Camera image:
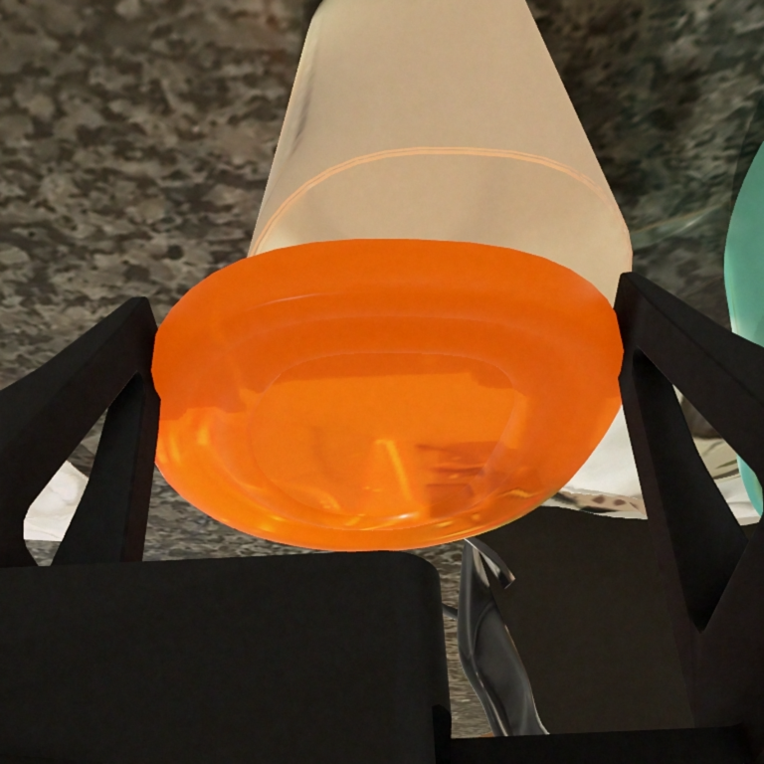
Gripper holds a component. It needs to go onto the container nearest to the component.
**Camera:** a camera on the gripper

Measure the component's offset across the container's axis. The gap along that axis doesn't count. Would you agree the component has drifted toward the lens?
No

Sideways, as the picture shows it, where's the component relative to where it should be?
Too far left

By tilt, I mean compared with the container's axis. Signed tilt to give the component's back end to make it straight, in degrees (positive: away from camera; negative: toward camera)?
-9°

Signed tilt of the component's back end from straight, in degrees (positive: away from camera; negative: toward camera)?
+9°
